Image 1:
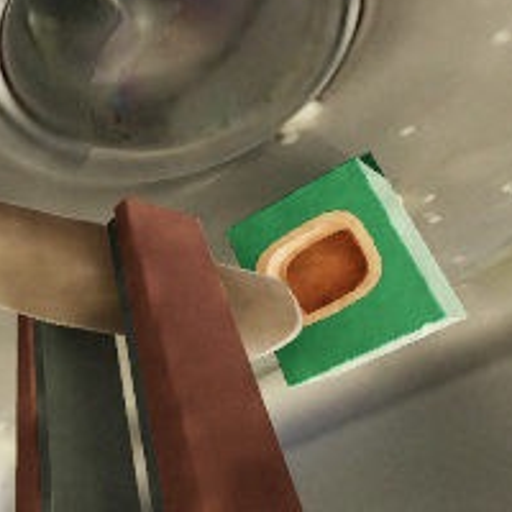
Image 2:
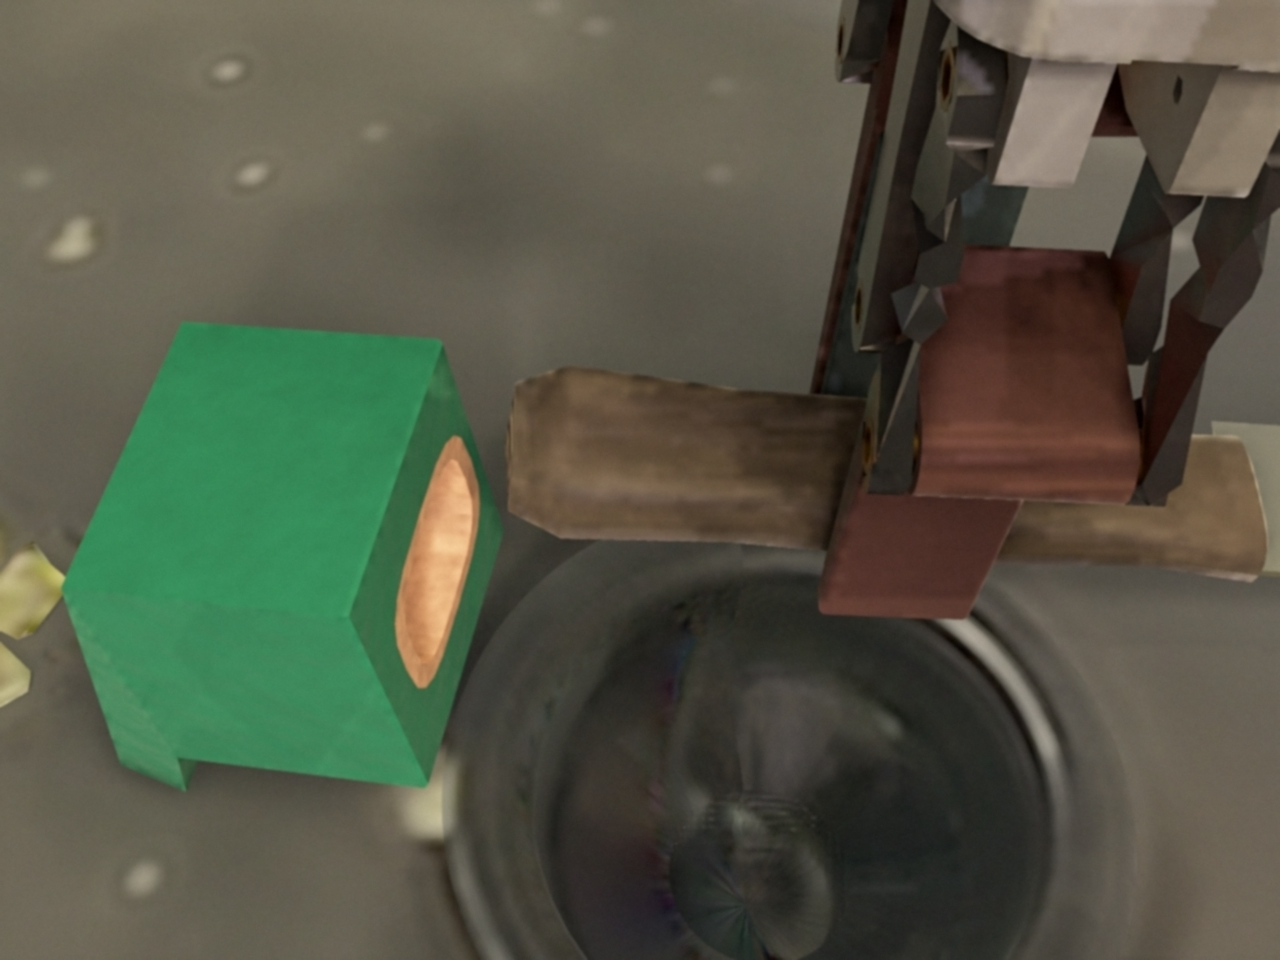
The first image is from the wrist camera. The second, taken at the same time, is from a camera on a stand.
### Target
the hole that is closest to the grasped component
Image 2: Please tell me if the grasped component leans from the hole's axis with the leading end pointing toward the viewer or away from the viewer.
Toward
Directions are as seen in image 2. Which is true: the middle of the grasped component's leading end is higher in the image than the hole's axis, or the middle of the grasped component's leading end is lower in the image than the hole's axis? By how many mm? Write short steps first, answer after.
Leading end at [504, 445], hole at [439, 560]
Gap along the axis ≈ 7.9 mm
Pushed straight in, it lands at [451, 440]
Its miss has a component of 120.5 px toward the top of the picture
Scale that way ≈ 7.11 px/mm
Offset = 120.5 / 7.11 = 16.9 mm
=> Higher, 16.9 mm
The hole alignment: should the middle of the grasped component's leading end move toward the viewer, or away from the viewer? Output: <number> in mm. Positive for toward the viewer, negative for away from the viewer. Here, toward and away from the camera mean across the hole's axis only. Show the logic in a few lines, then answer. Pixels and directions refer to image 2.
Image 2: leading end at [504, 445], hole at [439, 560]
Image 1: leading end at [276, 325], hole at [315, 268]
Let g be the gap along the axis, d the offset away from image 2's camera, and s the offset downward in image 2
s ≈ -16.9 mm
In image 2 it looks 7.3 mm out along the axis: 0.95 g + 0.32 d + 0.01 s = 7.3
In image 1 it looks 8.7 mm out along the axis: 0.33 g + 0.88 d - 0.35 s = 8.7
Solving: g = 7.8 mm, d = 0.2 mm
=> 0.2
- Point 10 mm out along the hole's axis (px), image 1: [302, 266]
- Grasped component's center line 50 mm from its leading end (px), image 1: [130, 287]
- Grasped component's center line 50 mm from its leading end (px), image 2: [856, 474]
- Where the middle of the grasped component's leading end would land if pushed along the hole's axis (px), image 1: [287, 325]
